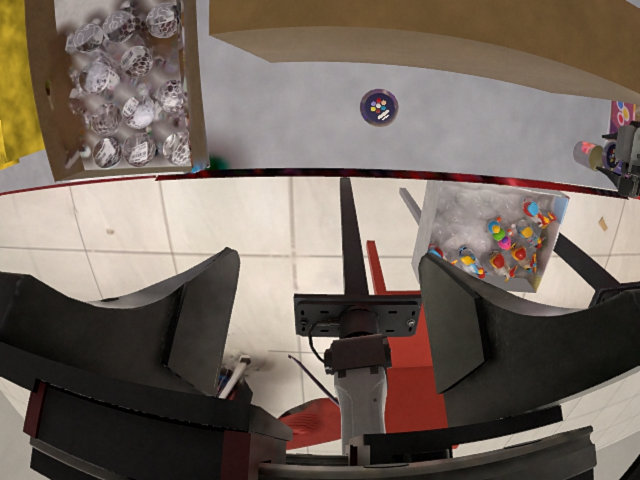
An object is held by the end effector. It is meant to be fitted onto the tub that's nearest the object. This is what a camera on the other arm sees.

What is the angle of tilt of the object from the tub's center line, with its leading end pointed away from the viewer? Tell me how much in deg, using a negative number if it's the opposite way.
-4
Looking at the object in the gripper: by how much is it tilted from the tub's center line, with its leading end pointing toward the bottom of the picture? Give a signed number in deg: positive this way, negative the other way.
5
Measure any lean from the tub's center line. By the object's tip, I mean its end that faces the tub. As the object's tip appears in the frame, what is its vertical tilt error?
Tip tilted down
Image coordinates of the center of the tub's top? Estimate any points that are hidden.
[597, 158]
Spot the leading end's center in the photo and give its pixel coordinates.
[610, 155]
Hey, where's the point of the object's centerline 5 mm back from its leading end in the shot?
[613, 156]
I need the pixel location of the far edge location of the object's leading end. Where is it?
[618, 158]
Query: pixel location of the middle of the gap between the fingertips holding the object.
[598, 152]
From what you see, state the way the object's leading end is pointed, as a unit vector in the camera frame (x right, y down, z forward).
[-0.03, -0.36, 0.93]
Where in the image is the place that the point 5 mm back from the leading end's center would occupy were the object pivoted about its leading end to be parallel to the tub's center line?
[612, 156]
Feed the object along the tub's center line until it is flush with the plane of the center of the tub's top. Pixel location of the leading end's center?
[599, 151]
